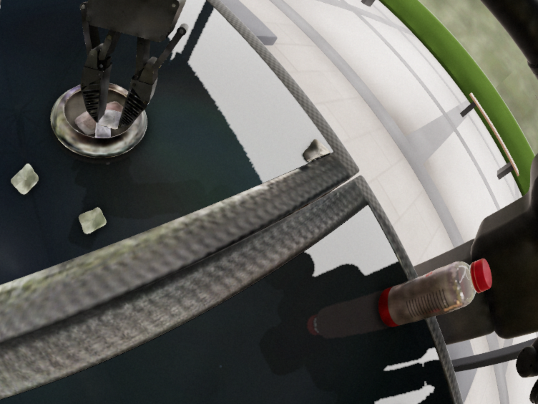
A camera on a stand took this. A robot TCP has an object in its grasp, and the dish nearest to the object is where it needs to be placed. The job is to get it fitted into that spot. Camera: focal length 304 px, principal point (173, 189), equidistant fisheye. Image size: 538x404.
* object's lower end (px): (111, 119)
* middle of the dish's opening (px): (100, 108)
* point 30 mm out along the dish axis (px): (102, 90)
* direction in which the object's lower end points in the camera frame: [-0.25, 0.59, 0.77]
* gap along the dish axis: 10.9 mm
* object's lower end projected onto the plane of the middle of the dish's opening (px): (110, 125)
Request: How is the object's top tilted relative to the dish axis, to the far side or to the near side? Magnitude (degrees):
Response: far side, 8°
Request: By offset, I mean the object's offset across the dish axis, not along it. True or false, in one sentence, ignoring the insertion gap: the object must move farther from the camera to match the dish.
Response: True, it must move farther from the camera.
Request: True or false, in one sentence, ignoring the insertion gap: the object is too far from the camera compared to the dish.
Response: False, it is not too far from the camera.
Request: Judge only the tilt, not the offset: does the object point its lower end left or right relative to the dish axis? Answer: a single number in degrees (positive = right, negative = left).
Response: +2
